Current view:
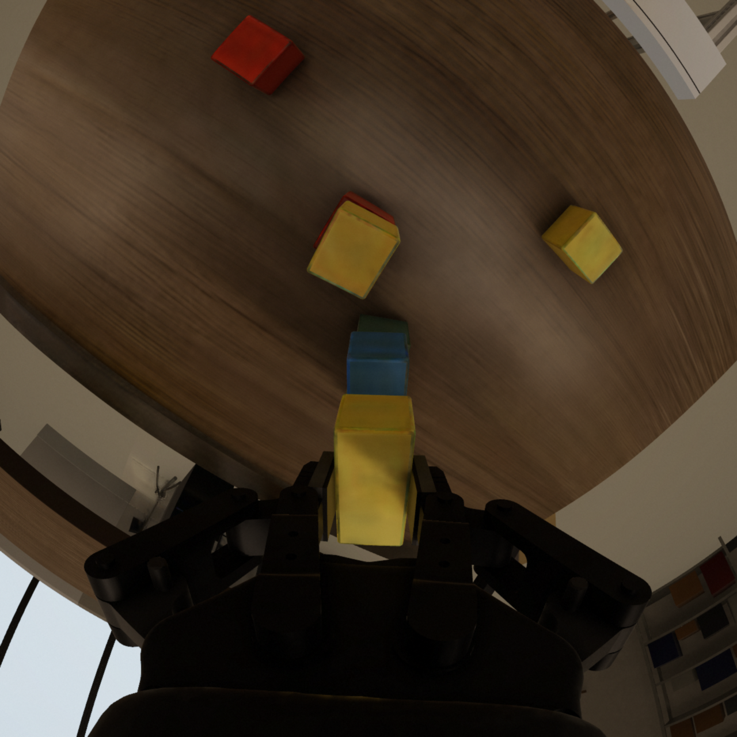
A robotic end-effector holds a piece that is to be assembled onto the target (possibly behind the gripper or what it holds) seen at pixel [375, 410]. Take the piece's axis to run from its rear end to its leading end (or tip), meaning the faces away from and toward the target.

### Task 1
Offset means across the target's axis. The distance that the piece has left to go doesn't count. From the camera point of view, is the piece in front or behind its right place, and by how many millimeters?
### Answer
Behind, 4.5 mm

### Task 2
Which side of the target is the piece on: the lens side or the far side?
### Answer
the far side

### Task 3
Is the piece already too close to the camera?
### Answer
No

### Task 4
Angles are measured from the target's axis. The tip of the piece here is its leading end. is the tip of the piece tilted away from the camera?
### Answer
yes
